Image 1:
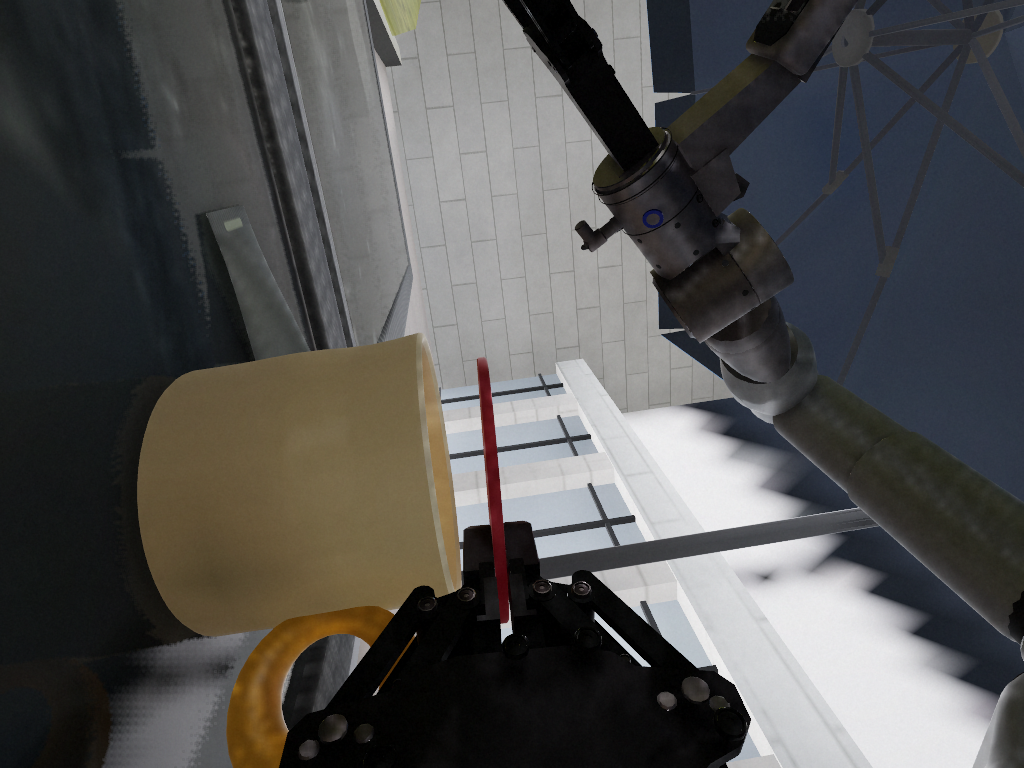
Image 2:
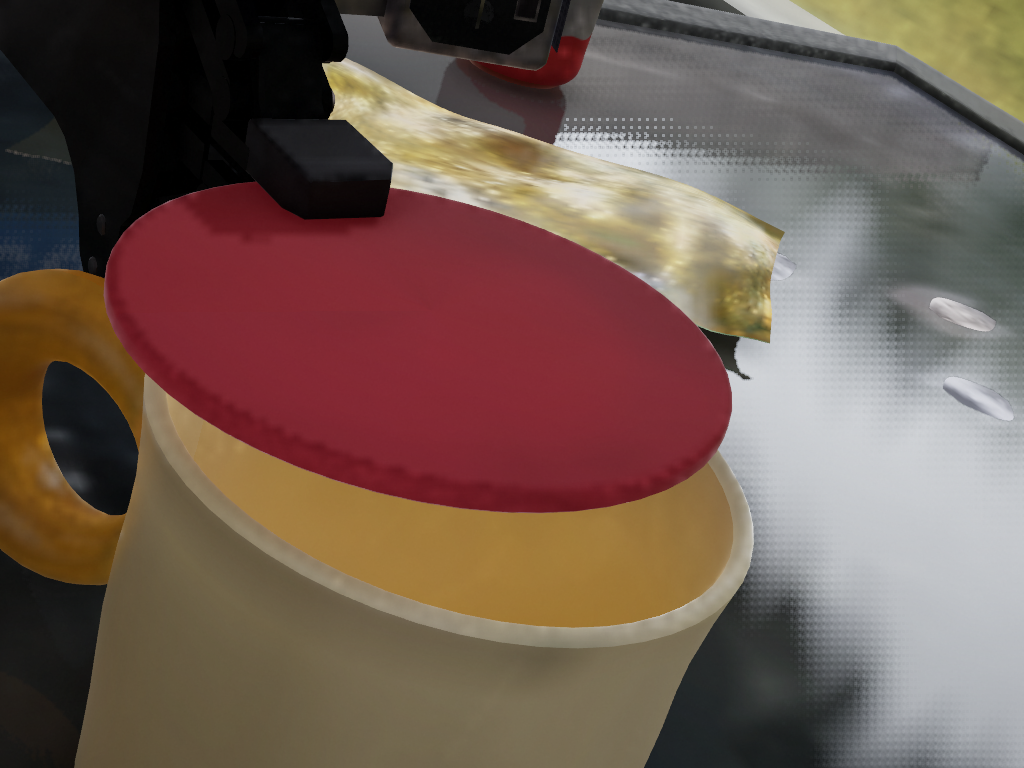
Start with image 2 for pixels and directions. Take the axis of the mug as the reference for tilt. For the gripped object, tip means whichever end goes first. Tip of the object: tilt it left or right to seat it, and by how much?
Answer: Left by 3°

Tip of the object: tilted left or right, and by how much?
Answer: Right by 3°

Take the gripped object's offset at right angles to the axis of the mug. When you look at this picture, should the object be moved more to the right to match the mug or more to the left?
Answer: right

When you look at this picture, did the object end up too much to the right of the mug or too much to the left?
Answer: left

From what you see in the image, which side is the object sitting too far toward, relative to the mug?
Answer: The left
